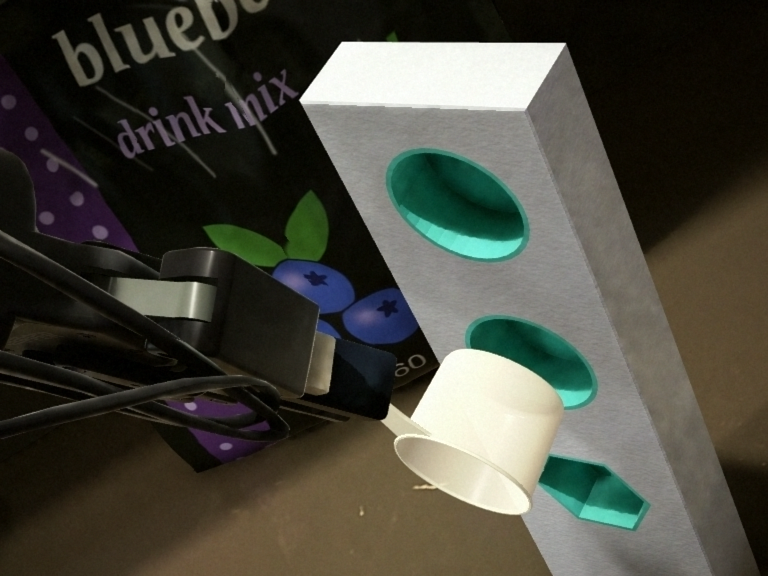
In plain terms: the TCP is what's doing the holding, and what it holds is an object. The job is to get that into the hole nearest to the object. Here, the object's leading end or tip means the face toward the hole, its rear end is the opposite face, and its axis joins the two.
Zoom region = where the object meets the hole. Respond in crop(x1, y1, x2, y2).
crop(310, 190, 620, 500)
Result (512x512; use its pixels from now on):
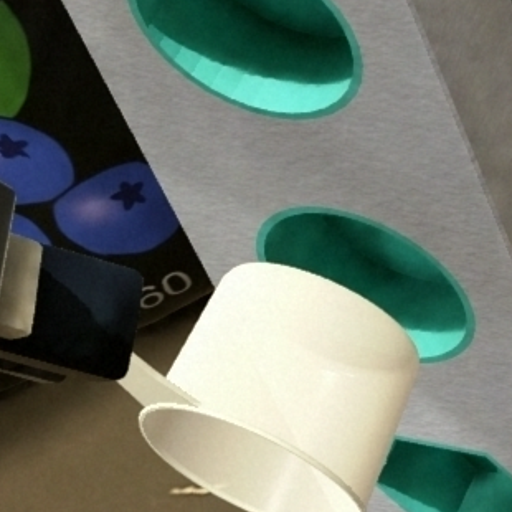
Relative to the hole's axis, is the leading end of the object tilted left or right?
Left
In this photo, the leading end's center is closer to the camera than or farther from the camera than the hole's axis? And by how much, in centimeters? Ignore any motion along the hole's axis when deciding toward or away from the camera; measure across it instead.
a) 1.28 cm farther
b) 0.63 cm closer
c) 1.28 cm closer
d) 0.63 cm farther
c
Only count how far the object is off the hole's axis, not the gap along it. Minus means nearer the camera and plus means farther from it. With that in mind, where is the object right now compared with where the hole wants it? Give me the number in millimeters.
-12.8 mm
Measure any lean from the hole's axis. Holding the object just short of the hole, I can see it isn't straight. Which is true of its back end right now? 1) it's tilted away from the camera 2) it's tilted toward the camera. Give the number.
1
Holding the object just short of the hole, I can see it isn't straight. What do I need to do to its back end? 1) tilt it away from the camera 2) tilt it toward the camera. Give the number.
2
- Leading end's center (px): [323, 318]
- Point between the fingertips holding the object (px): [92, 329]
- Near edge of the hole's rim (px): [392, 235]
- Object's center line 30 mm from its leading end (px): [263, 443]
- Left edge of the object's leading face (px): [227, 271]
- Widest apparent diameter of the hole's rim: 221 px
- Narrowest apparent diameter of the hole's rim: 113 px
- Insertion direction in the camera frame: [0.46, -0.73, 0.51]
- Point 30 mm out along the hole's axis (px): [305, 396]
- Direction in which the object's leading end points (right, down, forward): [0.43, -0.82, 0.39]
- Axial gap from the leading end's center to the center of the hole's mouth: 1.89 cm
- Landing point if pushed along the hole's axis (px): [360, 249]
